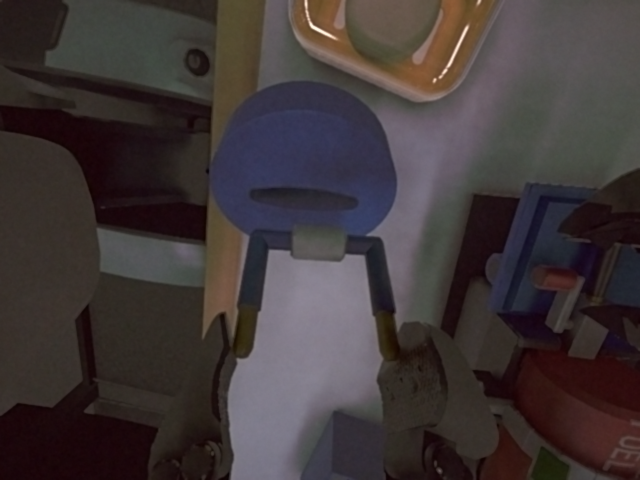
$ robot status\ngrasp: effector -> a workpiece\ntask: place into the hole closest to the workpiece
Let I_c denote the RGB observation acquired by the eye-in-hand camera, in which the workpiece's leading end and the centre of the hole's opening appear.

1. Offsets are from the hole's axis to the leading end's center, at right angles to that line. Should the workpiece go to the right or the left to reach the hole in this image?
The left
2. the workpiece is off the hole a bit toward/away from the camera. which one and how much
toward, 12.6 mm
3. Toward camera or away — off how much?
12.6 mm toward the camera.
